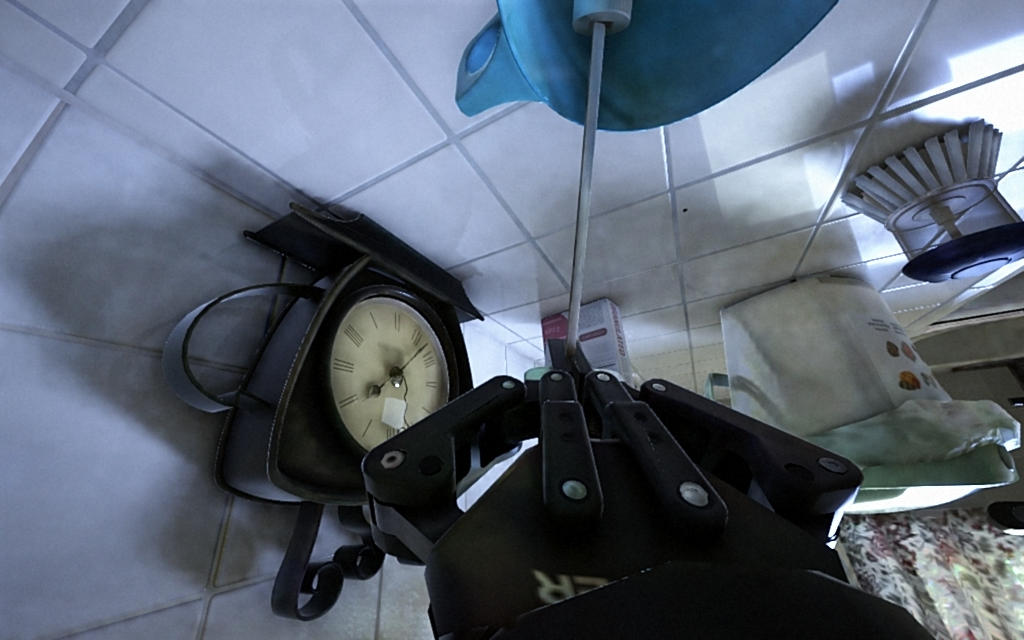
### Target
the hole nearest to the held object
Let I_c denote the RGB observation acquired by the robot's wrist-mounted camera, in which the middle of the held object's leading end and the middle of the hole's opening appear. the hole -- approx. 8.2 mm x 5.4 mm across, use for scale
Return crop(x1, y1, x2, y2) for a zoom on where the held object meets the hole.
crop(520, 0, 660, 140)
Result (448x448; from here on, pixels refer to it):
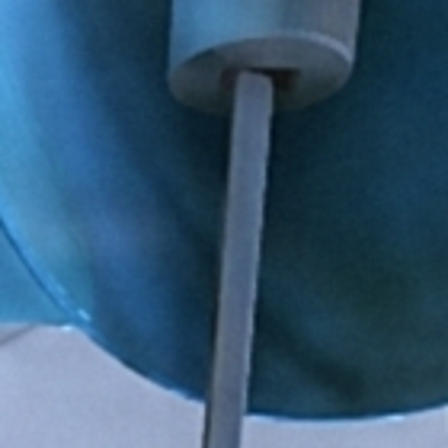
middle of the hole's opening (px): [258, 79]
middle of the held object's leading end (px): [252, 76]
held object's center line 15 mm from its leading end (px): [236, 248]
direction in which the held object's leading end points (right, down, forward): [0.03, -0.94, -0.33]
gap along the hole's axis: 1 mm
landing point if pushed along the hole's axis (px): [253, 62]
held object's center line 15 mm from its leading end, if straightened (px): [236, 249]
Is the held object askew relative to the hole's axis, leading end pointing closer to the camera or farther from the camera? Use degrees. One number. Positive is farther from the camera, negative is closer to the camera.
1
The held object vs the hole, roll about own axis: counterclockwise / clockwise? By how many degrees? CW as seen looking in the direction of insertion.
Unclear from this view: probably between 45 degrees clockwise and 13 degrees clockwise. A closer look or another angle would help.
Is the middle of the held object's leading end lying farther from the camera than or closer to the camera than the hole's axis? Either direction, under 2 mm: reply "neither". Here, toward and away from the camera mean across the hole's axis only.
closer
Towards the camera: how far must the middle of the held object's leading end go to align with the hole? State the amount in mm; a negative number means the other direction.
-4
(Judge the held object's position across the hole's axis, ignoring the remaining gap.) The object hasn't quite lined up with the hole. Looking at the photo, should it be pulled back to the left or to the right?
It should be pulled back to the right.
